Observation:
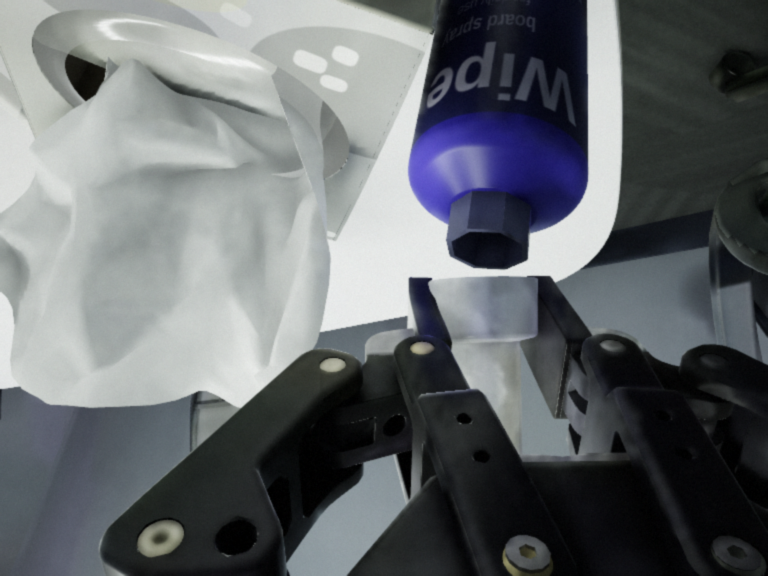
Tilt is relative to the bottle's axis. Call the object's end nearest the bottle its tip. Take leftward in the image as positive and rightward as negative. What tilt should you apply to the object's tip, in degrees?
-8.2°
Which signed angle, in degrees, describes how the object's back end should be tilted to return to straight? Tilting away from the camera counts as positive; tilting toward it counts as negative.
-23.0°
